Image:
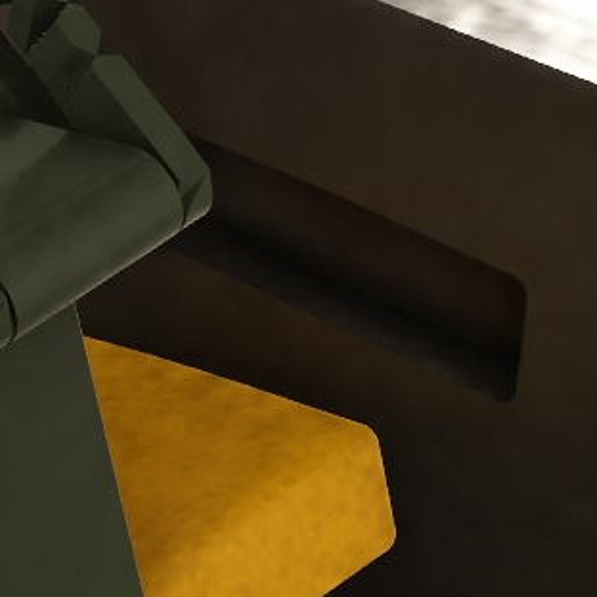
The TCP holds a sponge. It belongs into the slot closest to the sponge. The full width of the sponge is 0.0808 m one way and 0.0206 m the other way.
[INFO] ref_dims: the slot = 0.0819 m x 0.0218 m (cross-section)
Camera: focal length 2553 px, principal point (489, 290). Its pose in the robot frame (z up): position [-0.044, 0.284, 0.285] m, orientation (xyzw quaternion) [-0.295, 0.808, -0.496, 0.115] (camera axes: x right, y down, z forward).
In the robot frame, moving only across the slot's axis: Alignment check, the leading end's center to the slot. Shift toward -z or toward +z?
+z

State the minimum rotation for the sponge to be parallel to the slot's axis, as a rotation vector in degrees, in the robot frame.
[8, 0, 3]

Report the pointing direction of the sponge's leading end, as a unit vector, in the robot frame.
[-0.05, -0.99, 0.14]

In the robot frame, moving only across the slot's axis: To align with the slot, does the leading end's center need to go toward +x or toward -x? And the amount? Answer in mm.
+x, 1.6 mm

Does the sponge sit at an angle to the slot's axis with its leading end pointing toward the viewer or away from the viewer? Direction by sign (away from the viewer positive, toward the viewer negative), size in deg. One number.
-7

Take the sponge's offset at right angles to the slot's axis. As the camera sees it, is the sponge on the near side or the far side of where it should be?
the far side

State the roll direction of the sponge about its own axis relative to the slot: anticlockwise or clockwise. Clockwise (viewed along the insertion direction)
Anticlockwise

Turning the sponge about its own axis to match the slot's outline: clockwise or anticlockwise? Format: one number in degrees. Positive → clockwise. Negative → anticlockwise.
12

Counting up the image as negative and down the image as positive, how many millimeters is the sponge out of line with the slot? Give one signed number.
+15.0 mm

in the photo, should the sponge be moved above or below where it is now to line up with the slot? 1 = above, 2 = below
1

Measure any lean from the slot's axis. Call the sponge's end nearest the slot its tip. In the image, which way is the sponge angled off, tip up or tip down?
Tip up

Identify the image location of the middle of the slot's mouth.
(303, 246)

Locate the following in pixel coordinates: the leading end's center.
(192, 417)

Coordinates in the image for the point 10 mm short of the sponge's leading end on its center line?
(144, 449)

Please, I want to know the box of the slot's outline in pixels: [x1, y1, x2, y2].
[105, 96, 529, 408]

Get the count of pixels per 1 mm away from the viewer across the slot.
4.6

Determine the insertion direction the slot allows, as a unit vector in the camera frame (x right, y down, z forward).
[0.59, -0.33, 0.73]

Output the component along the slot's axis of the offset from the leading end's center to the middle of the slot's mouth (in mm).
25.1 mm

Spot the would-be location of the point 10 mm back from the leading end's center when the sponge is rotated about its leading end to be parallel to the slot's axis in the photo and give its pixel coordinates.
(146, 442)

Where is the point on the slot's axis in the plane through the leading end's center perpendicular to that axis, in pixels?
(191, 302)

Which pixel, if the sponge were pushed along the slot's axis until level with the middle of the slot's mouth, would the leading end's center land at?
(302, 357)
